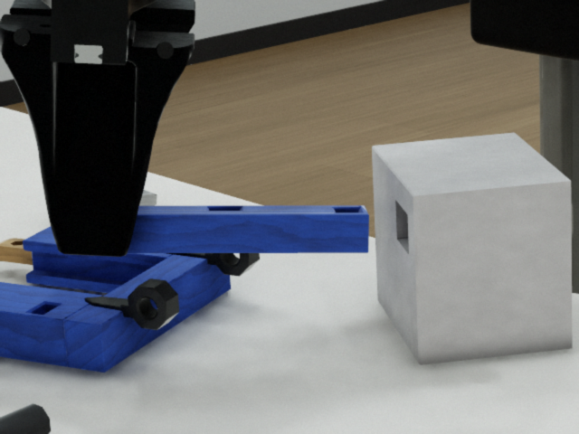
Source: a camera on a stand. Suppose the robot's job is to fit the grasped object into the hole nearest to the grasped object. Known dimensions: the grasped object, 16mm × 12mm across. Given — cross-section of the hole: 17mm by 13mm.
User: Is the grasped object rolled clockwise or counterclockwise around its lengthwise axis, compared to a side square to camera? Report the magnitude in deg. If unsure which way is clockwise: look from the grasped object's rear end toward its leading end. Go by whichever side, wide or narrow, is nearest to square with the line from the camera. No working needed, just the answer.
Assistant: clockwise, 11 degrees
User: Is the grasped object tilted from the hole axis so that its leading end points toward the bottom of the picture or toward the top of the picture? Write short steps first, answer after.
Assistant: Leading end at x=366, y=229
50 mm back along its center line: x=205, y=229
If it were straight, that would be at x=206, y=244
The difference has a component of 15.8 px toward the top of the picture
At about 3.25 px/mm, that's 15.8 / 3.25 = 4.9 mm
Its rear end leans asin(4.9 / 50) = 6° that way, so its leading end points toward the bottom of the picture
Answer: down
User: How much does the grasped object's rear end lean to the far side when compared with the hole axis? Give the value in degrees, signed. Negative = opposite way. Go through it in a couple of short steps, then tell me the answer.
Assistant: If it were straight, the grasped object would be seen about 80° from end-on
It's seen about 85° from end-on
Its rear end leans 85 - 80 = 5° to the far side, so its leading end points to the near side
Answer: 5
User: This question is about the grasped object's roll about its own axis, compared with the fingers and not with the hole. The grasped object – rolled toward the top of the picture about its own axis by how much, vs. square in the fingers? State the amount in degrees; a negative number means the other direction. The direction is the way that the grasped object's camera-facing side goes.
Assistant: 8
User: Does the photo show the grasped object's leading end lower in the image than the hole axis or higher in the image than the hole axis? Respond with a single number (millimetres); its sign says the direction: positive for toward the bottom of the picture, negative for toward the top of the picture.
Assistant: -0.5
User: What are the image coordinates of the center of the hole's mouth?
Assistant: x=402, y=227
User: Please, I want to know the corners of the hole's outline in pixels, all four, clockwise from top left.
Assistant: x=395, y=199, x=407, y=214, x=408, y=255, x=396, y=238
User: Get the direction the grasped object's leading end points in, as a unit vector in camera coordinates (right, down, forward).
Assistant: [1.00, 0.00, 0.04]
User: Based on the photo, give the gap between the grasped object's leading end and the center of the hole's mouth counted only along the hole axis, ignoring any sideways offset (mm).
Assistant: 11.2 mm
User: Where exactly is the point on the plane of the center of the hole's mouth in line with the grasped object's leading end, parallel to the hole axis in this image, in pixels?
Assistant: x=401, y=225
